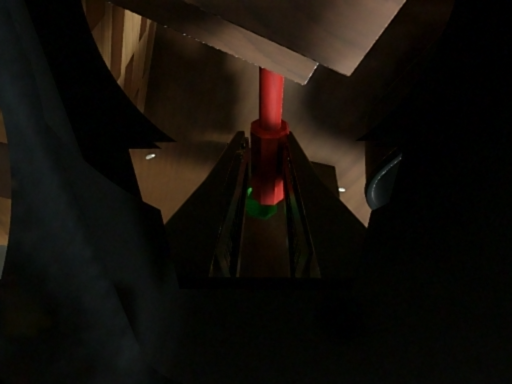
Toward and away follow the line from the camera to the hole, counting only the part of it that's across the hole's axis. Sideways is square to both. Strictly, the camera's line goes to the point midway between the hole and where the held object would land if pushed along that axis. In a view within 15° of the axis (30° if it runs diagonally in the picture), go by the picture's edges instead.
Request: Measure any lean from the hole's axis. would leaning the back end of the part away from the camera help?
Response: no

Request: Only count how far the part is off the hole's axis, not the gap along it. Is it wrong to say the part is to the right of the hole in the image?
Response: No

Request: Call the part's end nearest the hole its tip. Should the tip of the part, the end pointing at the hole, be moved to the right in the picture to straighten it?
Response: No

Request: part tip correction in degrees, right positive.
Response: -17
